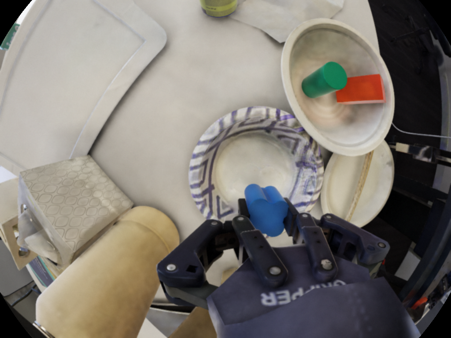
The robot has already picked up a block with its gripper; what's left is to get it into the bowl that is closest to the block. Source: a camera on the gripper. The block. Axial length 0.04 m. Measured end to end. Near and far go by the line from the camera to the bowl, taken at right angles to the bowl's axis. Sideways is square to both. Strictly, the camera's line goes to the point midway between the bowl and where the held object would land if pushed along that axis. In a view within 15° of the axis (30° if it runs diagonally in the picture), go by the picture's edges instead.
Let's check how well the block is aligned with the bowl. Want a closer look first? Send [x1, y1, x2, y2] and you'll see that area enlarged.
[110, 30, 380, 300]
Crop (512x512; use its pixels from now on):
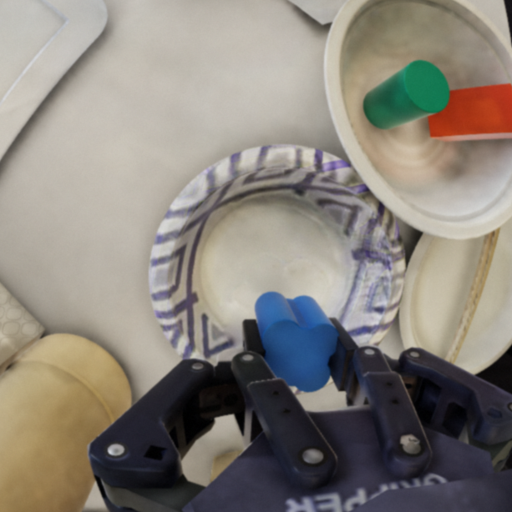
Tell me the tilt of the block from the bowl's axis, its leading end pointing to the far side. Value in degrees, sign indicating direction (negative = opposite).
-1
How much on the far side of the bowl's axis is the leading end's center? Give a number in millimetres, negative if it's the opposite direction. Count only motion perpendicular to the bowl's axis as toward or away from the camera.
19.0
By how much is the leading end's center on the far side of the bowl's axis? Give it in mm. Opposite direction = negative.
19.0
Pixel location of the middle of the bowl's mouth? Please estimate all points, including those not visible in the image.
(286,286)
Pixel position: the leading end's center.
(284,324)
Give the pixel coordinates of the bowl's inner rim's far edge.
(324,375)
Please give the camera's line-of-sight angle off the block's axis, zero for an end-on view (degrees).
25°
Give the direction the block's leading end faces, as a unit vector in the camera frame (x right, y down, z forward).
[0.02, -0.22, 0.98]
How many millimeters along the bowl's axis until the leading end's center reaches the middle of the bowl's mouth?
1.9 mm
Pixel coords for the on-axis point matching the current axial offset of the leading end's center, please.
(286,287)
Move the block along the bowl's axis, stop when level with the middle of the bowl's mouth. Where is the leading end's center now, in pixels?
(283,322)
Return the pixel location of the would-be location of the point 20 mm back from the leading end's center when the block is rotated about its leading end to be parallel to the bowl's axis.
(289,339)
